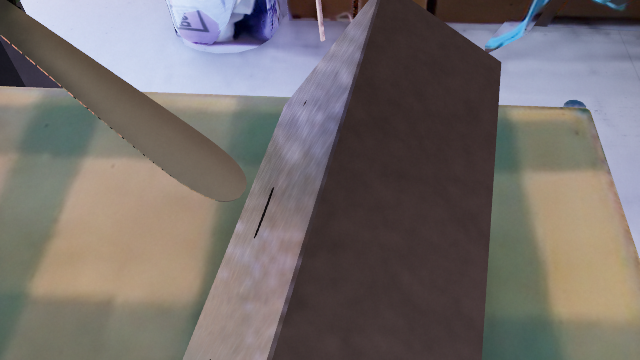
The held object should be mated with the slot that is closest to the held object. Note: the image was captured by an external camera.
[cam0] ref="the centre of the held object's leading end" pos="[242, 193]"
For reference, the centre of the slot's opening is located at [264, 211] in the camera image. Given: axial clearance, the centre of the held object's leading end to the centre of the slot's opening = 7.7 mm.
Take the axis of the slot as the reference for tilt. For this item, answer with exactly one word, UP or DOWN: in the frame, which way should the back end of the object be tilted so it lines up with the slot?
DOWN
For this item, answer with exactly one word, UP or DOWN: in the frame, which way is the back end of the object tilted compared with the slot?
UP
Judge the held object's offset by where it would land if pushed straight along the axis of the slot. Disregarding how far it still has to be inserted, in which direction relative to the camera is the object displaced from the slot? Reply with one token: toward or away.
toward
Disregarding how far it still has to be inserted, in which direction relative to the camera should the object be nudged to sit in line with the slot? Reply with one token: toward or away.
away
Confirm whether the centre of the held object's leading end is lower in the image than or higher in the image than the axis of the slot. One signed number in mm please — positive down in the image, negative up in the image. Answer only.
-1.3
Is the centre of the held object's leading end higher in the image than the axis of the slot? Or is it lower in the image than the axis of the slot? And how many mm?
1.3 mm higher
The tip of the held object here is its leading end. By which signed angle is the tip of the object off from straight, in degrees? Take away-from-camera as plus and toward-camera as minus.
-11.8°
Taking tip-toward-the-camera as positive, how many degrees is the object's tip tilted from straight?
11.8 degrees
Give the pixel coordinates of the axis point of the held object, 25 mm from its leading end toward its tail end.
[159, 135]
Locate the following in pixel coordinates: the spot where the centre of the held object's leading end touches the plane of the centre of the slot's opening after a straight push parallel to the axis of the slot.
[268, 207]
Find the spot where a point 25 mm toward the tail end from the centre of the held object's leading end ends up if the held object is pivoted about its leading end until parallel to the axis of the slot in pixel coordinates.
[150, 144]
